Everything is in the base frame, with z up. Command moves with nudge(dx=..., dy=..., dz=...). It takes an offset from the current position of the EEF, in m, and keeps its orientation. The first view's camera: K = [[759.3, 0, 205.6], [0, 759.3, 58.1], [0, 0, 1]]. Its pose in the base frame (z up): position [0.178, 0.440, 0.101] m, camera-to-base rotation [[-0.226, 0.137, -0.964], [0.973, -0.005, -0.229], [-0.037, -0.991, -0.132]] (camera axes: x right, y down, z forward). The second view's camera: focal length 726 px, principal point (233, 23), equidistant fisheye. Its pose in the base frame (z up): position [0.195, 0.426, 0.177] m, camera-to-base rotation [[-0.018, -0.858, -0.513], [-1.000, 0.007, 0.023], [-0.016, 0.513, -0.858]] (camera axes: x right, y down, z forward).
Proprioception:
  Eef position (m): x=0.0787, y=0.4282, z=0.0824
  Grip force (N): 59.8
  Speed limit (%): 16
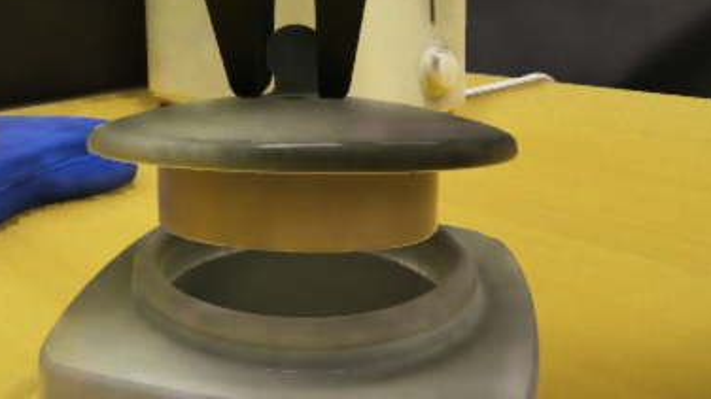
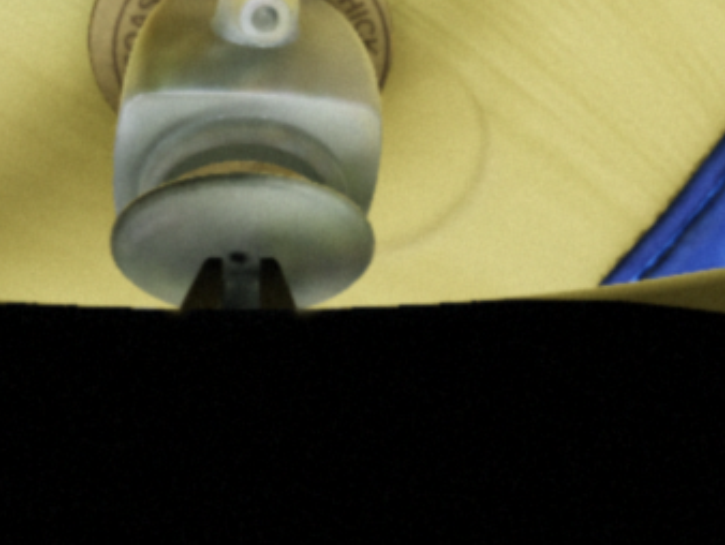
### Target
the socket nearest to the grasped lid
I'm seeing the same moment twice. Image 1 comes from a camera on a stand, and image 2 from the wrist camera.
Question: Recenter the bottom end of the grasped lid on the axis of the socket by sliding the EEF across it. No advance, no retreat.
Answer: nudge(dx=-0.0066, dy=-0.0002, dz=0.0000)
